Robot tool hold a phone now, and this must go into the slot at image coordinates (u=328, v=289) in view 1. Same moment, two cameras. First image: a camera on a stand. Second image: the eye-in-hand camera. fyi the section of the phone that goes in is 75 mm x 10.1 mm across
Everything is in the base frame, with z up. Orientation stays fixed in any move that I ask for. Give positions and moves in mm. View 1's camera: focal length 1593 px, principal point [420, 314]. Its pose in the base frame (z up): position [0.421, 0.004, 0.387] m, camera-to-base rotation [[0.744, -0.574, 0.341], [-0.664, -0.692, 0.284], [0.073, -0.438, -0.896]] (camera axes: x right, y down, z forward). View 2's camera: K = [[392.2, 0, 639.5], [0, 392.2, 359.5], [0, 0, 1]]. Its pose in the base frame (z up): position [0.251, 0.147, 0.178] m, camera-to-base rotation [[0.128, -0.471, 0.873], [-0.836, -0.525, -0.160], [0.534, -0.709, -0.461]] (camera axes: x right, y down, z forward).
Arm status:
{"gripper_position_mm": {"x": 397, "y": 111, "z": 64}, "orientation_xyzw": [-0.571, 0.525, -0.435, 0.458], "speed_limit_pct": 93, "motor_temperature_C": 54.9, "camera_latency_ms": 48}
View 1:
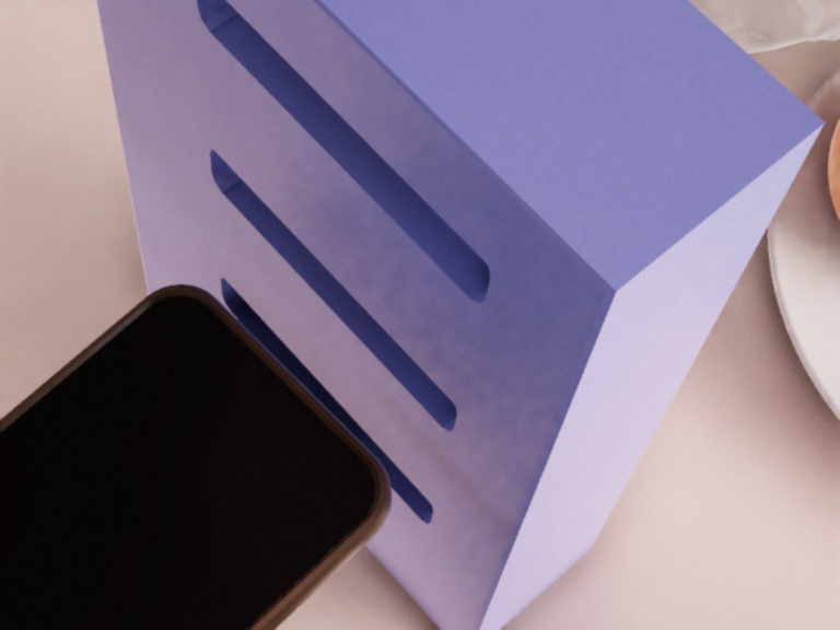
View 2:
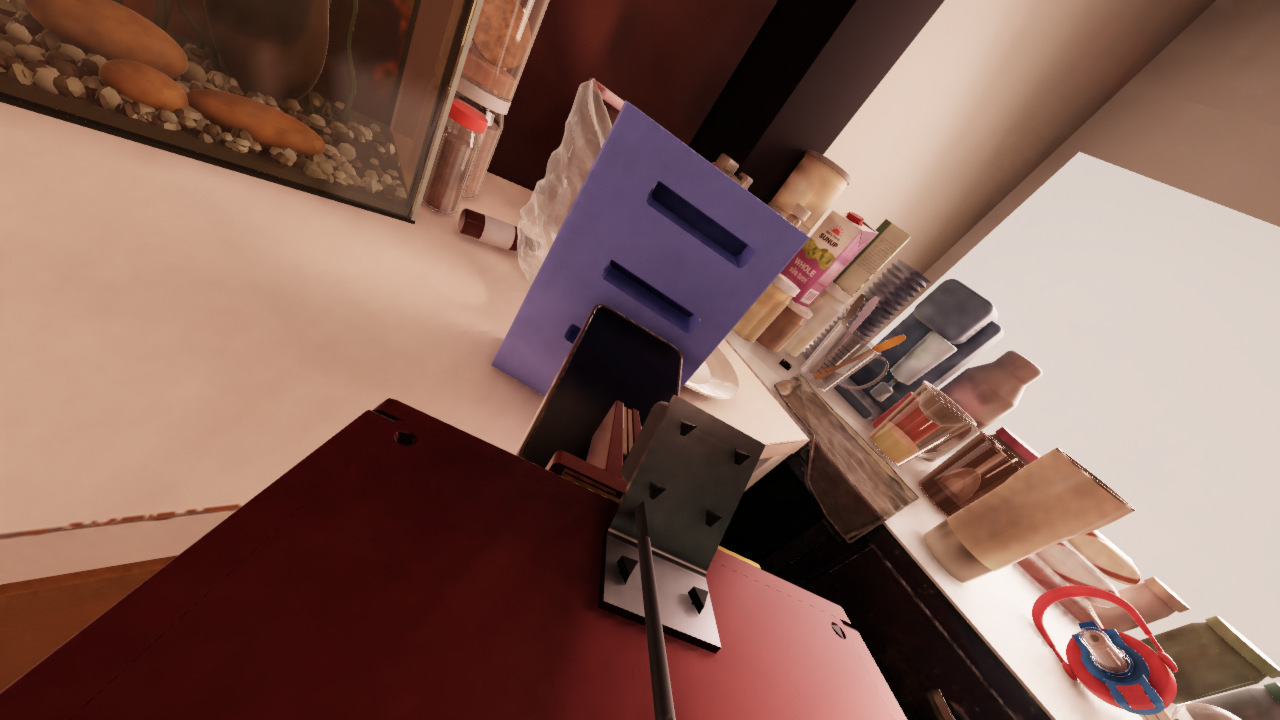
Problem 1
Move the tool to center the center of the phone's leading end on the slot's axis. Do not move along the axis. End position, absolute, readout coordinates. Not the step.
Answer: {"x": 397, "y": 116, "z": 85}

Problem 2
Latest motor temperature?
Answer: 54.9 C
